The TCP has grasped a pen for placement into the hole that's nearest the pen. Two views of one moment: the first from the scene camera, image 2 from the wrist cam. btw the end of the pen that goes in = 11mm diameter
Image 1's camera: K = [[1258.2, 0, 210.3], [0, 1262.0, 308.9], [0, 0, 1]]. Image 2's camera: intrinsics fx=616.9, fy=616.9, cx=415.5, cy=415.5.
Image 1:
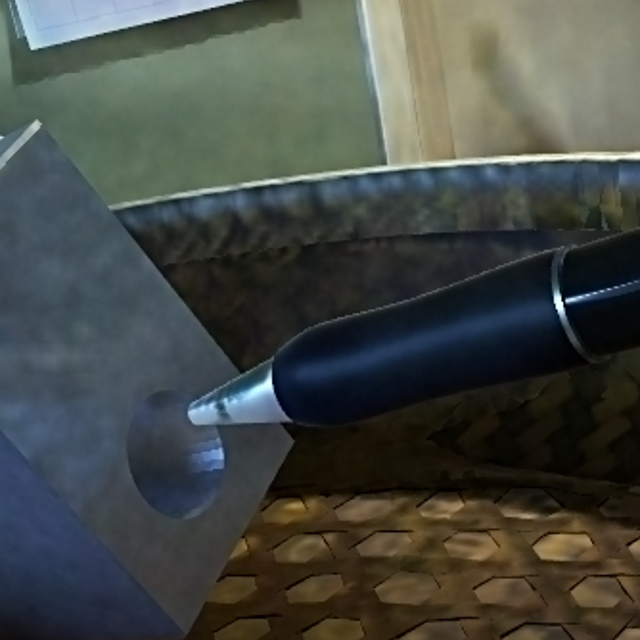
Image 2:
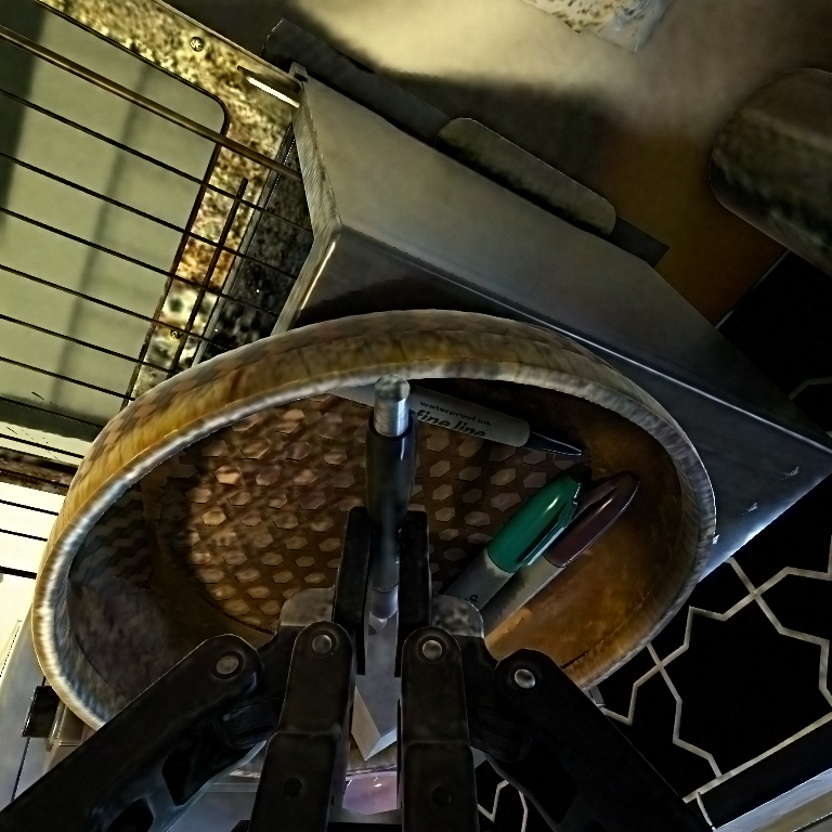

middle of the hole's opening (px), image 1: (176, 453)
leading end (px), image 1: (195, 413)
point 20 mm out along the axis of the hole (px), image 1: (296, 429)
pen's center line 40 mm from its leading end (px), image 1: (506, 325)
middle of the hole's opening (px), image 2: (367, 615)
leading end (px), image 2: (381, 619)
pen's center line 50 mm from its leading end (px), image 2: (384, 571)
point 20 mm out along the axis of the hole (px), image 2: (372, 597)
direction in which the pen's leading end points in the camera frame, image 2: [-0.06, 0.57, 0.82]
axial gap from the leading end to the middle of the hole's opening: 9.9 mm
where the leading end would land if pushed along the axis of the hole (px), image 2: (378, 627)
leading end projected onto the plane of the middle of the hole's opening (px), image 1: (139, 427)
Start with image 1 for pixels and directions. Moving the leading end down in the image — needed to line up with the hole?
yes
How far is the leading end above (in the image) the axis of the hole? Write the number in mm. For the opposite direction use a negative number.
+4.1
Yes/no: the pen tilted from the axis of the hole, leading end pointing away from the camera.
no
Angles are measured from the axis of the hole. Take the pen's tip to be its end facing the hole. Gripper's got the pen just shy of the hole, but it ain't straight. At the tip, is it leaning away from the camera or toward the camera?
Toward
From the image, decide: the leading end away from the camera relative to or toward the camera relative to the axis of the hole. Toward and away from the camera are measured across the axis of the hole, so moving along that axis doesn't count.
toward
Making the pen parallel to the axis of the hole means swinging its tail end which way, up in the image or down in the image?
down
